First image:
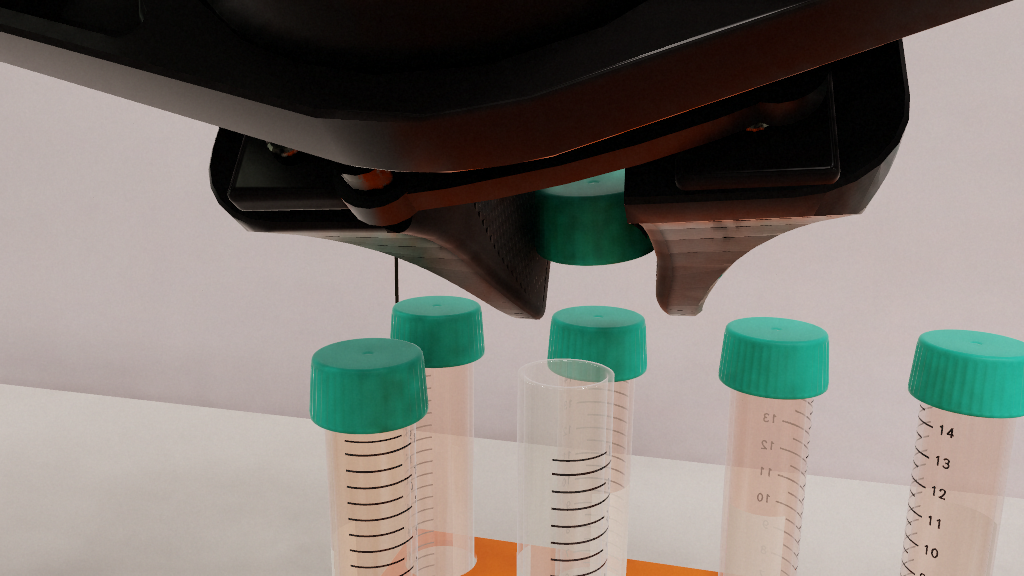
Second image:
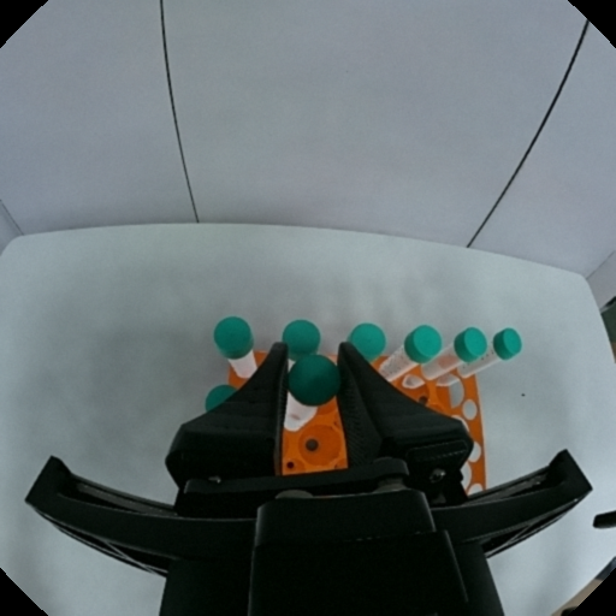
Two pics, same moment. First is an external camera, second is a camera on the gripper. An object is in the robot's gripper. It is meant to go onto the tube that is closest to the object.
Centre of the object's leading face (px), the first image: [597, 244]
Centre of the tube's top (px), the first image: [566, 372]
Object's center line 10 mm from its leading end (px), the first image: [593, 188]
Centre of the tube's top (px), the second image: [300, 405]
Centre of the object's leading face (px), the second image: [313, 381]
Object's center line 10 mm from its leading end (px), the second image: [314, 380]
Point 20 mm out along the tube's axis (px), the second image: [303, 398]
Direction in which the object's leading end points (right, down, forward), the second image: [-0.03, 0.31, 0.95]
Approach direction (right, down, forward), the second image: [-0.10, 0.47, 0.88]
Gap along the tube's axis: 21.2 mm
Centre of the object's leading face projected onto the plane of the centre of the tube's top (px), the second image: [308, 391]
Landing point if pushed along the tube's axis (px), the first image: [594, 361]
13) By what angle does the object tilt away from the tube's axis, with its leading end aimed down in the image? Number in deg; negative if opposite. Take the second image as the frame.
-9.9
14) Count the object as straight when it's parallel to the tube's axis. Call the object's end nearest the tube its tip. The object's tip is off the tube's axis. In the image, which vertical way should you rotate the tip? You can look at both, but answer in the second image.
Down
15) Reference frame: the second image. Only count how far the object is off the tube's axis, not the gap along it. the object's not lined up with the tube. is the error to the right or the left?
to the right
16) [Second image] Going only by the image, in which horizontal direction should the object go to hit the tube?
Leftward
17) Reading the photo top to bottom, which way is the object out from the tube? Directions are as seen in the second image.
Toward the top
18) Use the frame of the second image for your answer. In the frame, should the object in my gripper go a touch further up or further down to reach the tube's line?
down
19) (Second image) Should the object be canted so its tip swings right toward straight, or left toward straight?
Left
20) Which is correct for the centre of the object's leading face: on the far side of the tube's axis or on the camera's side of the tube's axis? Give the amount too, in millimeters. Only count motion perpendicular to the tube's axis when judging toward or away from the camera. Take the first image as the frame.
Far side, 6.4 mm
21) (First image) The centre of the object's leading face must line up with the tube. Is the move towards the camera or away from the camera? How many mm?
Towards, 6.4 mm
